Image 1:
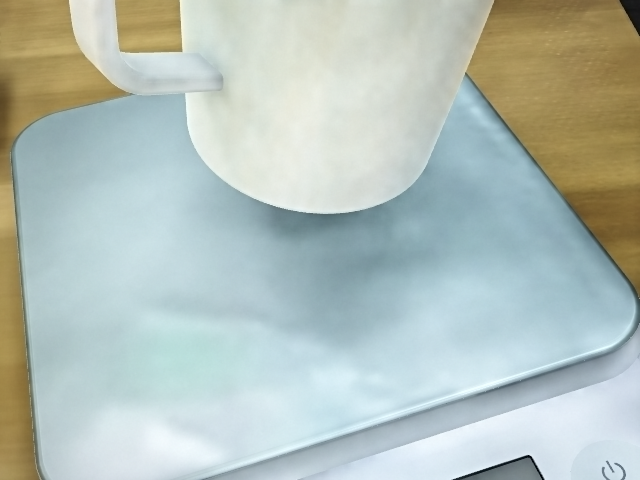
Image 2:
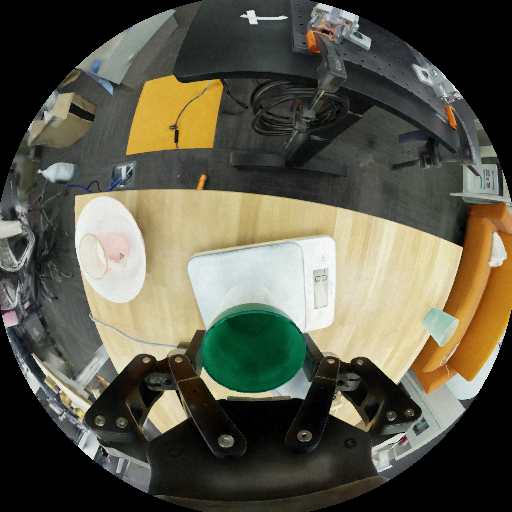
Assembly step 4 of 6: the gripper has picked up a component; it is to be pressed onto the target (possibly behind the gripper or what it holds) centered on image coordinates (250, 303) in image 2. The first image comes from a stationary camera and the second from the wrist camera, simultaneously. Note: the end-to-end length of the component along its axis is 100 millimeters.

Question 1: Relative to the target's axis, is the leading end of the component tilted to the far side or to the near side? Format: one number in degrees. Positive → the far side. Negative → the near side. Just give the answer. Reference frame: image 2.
11
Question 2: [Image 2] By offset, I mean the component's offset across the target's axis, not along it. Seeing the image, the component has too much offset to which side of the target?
The left
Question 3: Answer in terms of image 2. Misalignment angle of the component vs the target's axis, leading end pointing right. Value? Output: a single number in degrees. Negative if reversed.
-3
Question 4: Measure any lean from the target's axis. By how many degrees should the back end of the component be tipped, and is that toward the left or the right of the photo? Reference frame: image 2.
3°, toward the left.
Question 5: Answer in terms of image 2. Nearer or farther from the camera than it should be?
nearer
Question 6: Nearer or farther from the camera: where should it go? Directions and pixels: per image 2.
farther
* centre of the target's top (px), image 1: [286, 209]
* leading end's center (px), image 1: [310, 128]
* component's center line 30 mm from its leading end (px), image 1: [326, 32]
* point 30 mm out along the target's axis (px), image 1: [275, 125]
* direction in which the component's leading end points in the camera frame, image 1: [-0.14, 0.66, 0.74]
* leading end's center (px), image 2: [248, 308]
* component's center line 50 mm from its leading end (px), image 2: [250, 327]
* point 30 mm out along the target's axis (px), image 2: [249, 316]
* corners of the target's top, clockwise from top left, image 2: [183, 258], [301, 240], [306, 336], [212, 347]
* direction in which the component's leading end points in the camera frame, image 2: [-0.07, -0.08, 0.99]
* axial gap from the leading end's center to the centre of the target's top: 26.3 mm
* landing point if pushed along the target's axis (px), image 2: [249, 297]
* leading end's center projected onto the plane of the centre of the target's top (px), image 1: [316, 201]
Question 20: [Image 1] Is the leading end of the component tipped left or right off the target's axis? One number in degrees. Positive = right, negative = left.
-11
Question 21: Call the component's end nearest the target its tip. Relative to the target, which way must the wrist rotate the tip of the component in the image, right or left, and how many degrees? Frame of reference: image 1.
Right, 11 degrees
